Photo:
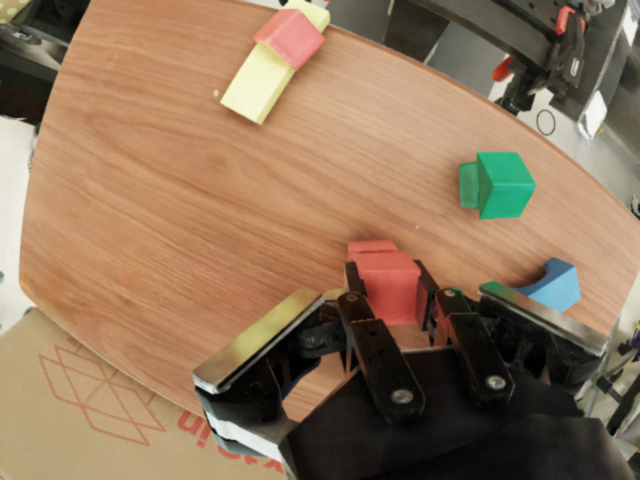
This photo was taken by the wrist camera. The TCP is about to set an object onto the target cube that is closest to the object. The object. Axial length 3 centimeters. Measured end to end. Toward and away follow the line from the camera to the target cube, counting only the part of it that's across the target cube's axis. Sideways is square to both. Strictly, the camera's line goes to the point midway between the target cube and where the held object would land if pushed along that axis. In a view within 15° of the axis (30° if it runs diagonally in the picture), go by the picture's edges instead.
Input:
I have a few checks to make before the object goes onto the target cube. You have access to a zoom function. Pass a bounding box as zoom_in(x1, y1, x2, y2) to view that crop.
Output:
zoom_in(320, 210, 430, 320)
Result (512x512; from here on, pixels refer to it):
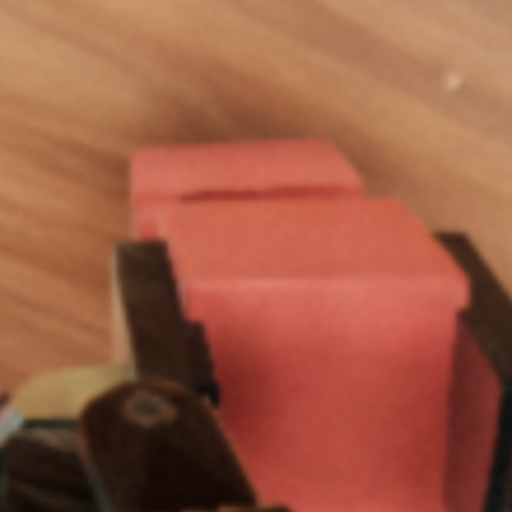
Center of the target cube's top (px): (254, 302)
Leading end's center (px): (275, 312)
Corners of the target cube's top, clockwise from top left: (133, 194), (365, 179), (368, 405), (145, 420)
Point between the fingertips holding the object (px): (286, 312)
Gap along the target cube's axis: 6.9 mm
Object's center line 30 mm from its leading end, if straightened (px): (308, 397)
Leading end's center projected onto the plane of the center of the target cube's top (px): (269, 296)
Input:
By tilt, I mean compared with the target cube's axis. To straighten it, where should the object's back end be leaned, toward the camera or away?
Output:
It should be leaned toward the camera.
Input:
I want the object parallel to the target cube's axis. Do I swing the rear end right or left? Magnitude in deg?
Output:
Left, 2.3°
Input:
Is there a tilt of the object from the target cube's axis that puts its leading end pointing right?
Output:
No
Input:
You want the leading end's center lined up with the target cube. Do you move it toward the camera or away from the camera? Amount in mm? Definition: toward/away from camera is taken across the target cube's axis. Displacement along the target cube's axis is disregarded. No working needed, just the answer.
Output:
Away, 0.1 mm
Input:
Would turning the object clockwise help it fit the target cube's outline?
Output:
No.
